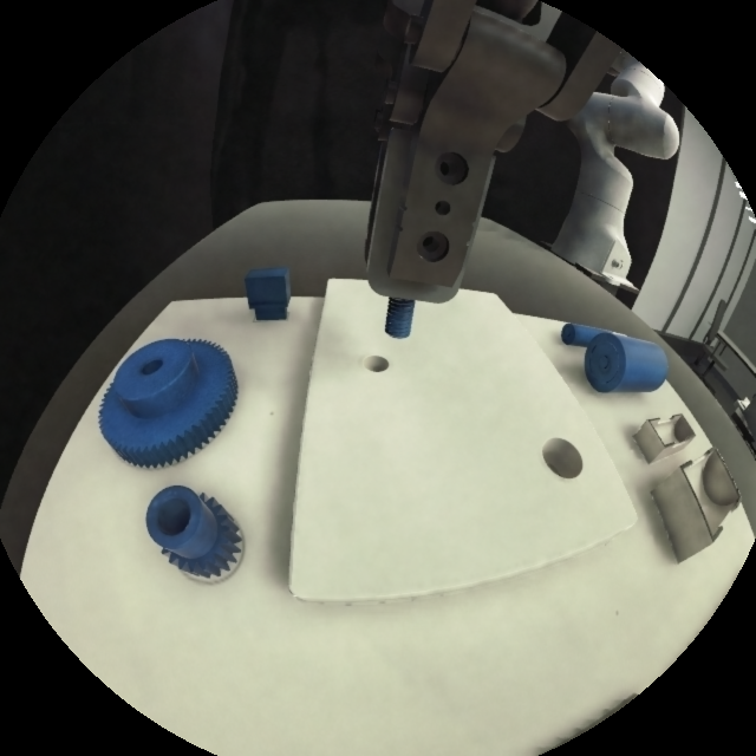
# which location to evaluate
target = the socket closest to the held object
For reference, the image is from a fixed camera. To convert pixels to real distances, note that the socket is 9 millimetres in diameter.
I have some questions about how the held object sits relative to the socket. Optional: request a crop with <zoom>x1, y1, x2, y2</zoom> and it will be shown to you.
<zoom>290, 260, 460, 430</zoom>
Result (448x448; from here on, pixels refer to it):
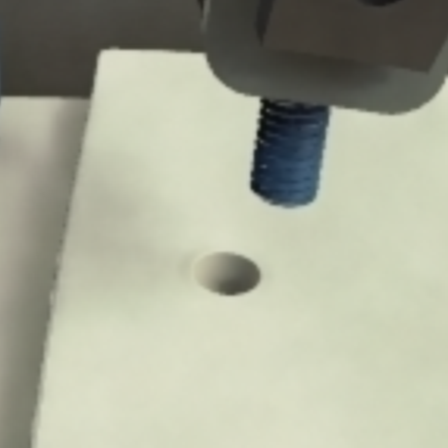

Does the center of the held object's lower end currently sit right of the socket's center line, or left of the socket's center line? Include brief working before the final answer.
Lower end at (283, 191), socket at (226, 272)
Gap along the axis ≈ 17.7 mm
Pushed straight in, it lands at (263, 304)
Its miss has a component of 41.7 px right
Scale that way ≈ 7.57 px/mm
Offset = 41.7 / 7.57 = 5.5 mm
Final answer: right

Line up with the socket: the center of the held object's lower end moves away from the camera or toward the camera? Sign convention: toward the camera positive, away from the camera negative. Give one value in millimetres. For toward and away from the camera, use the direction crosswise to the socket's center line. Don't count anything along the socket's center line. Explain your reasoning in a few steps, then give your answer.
Lower end at (283, 191), socket at (226, 272)
Gap along the axis ≈ 17.7 mm
Pushed straight in, it lands at (263, 304)
Its miss has a component of 27.0 px toward the camera
Scale that way ≈ 4.85 px/mm
Offset = 27.0 / 4.85 = 5.6 mm
Final answer: -5.6

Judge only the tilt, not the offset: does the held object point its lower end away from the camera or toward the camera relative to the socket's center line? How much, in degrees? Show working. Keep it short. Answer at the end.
If it were straight, the held object would be seen about 58° from end-on
It's seen about 58° from end-on
Its tail end leans 58 - 58 = 0°
Final answer: 0°

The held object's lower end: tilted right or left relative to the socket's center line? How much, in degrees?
0°

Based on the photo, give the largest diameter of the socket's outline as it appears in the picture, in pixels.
67 px

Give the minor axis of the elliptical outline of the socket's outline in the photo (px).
42 px

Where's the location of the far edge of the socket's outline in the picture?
(230, 252)

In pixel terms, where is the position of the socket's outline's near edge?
(222, 293)

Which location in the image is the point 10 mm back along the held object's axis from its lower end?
(295, 114)

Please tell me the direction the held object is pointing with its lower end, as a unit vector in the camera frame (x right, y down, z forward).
[-0.09, 0.75, 0.66]

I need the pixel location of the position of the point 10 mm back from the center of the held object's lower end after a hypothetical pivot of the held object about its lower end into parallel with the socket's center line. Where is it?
(295, 114)
